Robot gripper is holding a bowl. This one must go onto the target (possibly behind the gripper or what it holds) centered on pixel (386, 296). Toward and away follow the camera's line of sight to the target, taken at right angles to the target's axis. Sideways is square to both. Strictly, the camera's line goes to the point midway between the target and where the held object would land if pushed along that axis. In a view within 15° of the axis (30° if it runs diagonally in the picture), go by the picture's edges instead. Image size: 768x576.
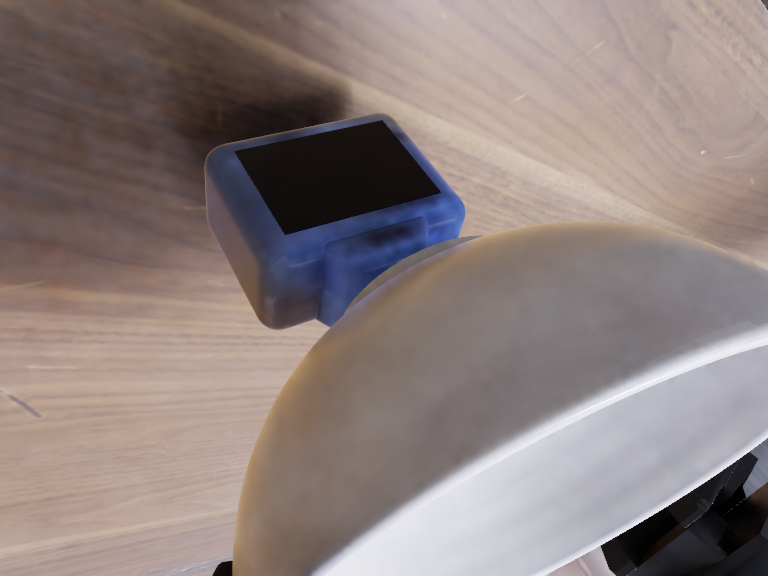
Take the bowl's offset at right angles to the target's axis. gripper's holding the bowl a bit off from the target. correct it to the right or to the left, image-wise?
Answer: to the left
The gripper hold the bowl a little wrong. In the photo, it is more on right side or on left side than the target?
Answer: Right side
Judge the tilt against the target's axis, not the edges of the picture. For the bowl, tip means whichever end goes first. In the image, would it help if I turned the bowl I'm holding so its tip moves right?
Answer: No
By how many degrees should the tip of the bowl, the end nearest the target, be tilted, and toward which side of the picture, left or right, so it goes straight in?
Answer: 5° to the left
